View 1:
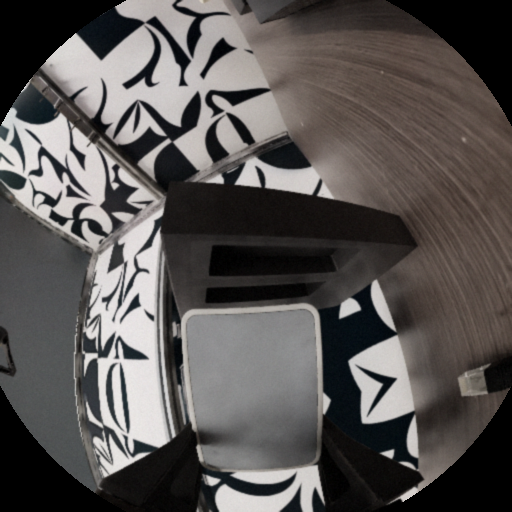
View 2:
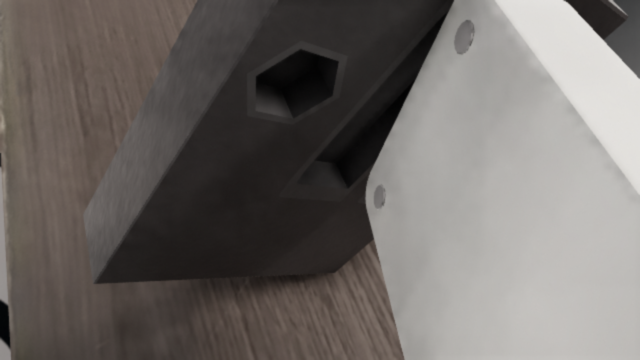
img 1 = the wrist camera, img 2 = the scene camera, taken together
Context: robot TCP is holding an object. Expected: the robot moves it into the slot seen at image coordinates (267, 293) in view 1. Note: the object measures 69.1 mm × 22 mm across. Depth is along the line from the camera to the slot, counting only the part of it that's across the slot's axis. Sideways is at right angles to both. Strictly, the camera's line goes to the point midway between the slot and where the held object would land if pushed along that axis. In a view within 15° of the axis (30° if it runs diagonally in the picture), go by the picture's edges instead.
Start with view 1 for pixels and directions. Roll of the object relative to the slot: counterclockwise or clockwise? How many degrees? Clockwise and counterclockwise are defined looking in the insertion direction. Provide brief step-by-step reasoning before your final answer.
Across its leading end, its midline runs from (193, 309) to (306, 303)
Matched to the slot, that would run from (190, 308) to (300, 304)
So it's rolled about 18° counterclockwise
=> counterclockwise, 18°

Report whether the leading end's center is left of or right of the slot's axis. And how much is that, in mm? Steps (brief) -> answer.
Leading end at (249, 307), slot at (267, 293)
Gap along the axis ≈ 8.3 mm
Pushed straight in, it lands at (247, 293)
Its miss has a component of 19.8 px left
Scale that way ≈ 1.78 px/mm
Offset = 19.8 / 1.78 = 11.1 mm
=> left, 11.1 mm

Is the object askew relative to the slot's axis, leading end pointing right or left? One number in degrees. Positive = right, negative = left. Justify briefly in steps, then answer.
Leading end at (249, 307)
50 mm back along its center line: (255, 395)
If it were straight, that would be at (266, 401)
The difference has a component of 12.3 px left
At about 1.96 px/mm, that's 12.3 / 1.96 = 6.3 mm
Its rear end leans asin(6.3 / 50) = 7° that way, so its leading end points right
=> 7

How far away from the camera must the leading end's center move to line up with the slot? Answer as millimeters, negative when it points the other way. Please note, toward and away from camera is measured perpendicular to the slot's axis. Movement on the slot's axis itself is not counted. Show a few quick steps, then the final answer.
View 1: leading end at (249, 307), slot at (267, 293)
View 2: leading end at (442, 103), slot at (393, 111)
Let g be the gap along the axis, d the offset away from view 1's camera, and s the offset to the right in view 1
s ≈ -11.1 mm
In view 1 it looks 5.5 mm out along the axis: 0.94 g + 0.35 d + 0.02 s = 5.5
In view 2 it looks 11.9 mm across the axis (right is positive): -0.75 d - 0.66 s = 11.9
Solving: g = 8.4 mm, d = -6.1 mm
=> 6.1

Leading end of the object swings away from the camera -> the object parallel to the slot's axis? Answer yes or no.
yes

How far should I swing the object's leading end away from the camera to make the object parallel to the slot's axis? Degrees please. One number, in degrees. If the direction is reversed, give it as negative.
15
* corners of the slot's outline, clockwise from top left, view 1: (206, 287), (326, 281), (308, 296), (205, 303)
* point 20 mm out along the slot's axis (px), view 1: (274, 326)
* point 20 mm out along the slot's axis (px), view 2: (425, 167)
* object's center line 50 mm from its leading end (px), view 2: (518, 263)
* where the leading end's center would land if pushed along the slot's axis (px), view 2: (427, 80)
